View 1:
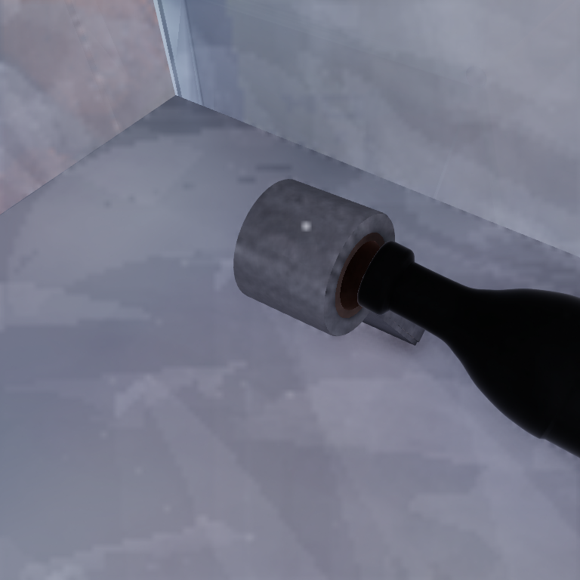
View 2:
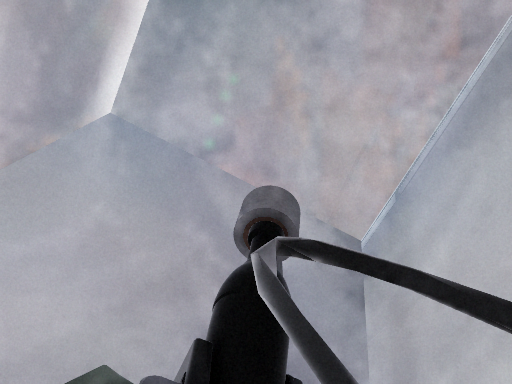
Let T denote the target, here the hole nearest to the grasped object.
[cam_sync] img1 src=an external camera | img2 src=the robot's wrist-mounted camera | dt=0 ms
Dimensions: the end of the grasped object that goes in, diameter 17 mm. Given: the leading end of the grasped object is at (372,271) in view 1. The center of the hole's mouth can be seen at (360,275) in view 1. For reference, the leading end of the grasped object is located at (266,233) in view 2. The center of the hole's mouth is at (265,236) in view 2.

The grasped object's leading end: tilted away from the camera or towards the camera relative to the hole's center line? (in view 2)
towards
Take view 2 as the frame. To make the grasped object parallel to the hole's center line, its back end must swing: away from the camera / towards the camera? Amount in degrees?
13 deg towards
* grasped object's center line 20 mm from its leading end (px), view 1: (449,310)
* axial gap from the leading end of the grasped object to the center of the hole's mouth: 0.4 cm
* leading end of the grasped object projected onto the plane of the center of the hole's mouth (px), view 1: (357,265)
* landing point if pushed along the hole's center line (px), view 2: (267,229)
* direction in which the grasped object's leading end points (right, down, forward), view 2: [0.14, -0.59, 0.80]
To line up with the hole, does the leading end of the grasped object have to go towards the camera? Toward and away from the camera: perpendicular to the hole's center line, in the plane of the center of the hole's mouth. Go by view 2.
no
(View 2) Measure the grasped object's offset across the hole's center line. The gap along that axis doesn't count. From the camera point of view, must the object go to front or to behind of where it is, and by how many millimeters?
To behind, 5 mm
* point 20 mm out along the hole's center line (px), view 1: (434,306)
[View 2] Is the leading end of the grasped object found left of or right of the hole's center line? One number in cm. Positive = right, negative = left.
0.0
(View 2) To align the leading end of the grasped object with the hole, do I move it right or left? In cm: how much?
0.0 cm
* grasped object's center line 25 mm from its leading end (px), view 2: (260,271)
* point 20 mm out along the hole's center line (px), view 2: (261,258)
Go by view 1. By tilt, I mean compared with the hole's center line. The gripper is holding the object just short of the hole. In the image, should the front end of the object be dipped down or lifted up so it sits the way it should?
down
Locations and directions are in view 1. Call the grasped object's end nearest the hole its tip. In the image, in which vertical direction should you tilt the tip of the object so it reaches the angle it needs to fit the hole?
Down
